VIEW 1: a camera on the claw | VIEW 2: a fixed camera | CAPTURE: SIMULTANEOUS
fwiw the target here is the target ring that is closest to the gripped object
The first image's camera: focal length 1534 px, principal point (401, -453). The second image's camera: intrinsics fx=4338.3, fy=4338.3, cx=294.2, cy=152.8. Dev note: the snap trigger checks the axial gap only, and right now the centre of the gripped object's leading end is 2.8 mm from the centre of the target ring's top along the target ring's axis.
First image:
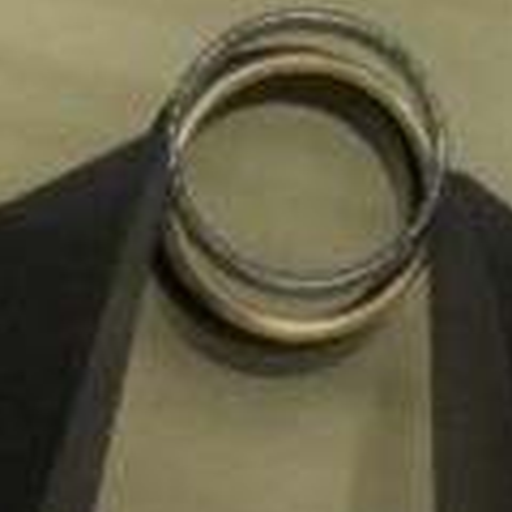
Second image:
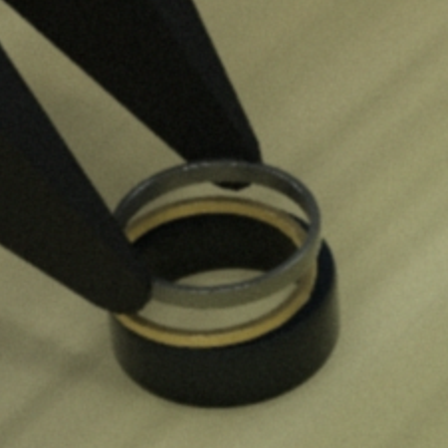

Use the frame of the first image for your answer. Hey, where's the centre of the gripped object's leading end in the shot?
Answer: (304, 153)
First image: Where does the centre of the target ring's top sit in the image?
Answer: (304, 181)
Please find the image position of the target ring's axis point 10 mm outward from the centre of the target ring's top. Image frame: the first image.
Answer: (317, 125)
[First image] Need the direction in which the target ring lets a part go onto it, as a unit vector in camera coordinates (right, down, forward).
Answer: [-0.13, 0.69, 0.71]
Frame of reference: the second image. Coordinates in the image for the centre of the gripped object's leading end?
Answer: (216, 242)
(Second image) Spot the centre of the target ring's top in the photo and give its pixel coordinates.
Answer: (207, 263)
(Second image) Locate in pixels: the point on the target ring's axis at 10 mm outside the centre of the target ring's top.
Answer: (199, 184)
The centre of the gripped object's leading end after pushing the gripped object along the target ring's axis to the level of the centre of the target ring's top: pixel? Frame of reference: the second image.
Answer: (218, 264)
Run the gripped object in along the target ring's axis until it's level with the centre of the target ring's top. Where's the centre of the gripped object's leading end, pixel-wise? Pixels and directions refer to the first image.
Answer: (301, 168)
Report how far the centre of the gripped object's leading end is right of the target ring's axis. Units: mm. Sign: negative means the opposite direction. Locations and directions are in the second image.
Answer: 1
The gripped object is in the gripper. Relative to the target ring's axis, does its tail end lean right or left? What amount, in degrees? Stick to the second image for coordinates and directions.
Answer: 0°
